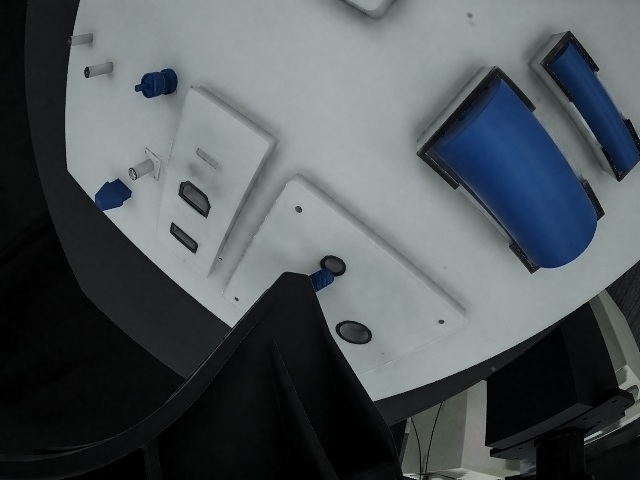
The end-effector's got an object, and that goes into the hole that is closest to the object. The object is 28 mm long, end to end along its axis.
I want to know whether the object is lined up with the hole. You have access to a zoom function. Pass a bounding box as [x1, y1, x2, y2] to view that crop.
[290, 230, 390, 330]
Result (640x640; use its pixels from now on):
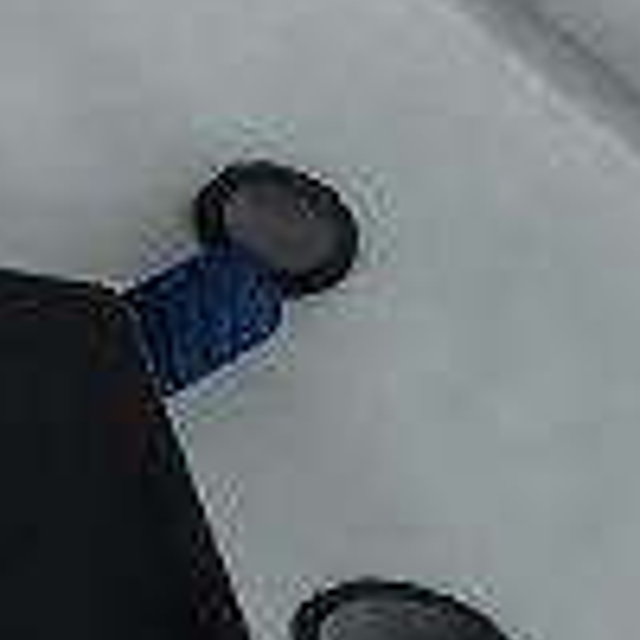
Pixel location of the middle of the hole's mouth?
(275, 231)
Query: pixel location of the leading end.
(237, 295)
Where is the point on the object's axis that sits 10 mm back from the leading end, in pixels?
(153, 337)
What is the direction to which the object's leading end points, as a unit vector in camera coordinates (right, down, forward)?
[0.62, -0.20, 0.76]
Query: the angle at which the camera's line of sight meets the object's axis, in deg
41.9°
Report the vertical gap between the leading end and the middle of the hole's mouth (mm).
3 mm
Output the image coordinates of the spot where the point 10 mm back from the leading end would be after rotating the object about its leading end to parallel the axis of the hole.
(192, 384)
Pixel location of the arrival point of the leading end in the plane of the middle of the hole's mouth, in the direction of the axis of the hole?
(251, 267)
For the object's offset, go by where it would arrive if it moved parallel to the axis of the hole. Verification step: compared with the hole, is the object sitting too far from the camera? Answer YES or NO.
YES
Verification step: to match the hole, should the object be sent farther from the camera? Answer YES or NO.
NO
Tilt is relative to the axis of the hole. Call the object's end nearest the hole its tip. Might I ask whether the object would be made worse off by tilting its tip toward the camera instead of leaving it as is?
No
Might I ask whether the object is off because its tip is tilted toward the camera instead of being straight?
No
